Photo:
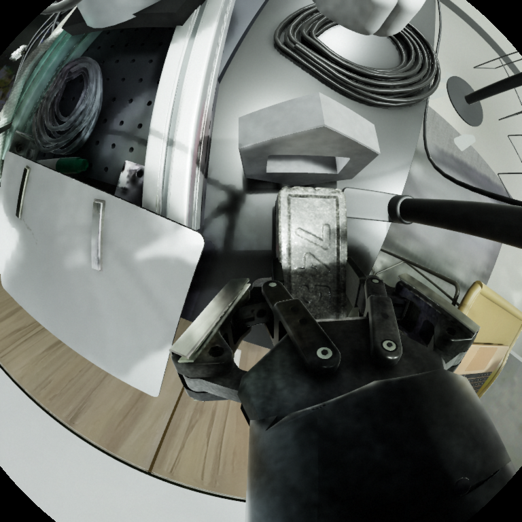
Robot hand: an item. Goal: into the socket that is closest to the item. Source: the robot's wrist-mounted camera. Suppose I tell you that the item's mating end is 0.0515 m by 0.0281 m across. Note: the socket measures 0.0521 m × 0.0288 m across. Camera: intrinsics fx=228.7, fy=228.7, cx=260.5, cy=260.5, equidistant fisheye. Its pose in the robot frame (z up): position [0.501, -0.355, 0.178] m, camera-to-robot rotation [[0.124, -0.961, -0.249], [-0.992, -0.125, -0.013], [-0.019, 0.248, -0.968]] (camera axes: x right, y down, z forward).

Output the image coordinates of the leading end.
(308, 190)
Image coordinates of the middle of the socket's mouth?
(306, 164)
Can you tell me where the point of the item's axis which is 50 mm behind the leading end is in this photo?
(310, 255)
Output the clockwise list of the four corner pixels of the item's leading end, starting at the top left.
(281, 184), (341, 186), (330, 195), (279, 194)
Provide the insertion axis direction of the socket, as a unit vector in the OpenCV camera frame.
[-0.03, -1.00, -0.01]
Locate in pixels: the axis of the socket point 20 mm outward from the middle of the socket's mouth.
(308, 193)
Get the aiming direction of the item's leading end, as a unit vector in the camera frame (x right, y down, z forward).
[-0.02, -1.00, -0.02]
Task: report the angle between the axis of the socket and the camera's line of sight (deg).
67°
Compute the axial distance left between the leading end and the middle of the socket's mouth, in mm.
8 mm
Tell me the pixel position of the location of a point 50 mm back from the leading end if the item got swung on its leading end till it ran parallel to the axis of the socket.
(311, 255)
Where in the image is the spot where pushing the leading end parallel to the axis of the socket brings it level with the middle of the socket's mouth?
(307, 180)
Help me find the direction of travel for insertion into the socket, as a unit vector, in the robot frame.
[0.96, 0.15, -0.24]
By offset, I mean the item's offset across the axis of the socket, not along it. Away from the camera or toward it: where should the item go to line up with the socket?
Toward it
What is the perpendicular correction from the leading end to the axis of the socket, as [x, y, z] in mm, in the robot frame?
[6.4, 7.3, 30.2]
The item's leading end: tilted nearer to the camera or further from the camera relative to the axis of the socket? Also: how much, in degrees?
0°
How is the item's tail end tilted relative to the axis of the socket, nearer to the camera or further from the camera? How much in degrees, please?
0°
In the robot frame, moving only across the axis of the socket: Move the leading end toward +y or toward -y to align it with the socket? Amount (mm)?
+y, 7 mm
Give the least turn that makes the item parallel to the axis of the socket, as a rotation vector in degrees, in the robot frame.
[0, 1, 1]
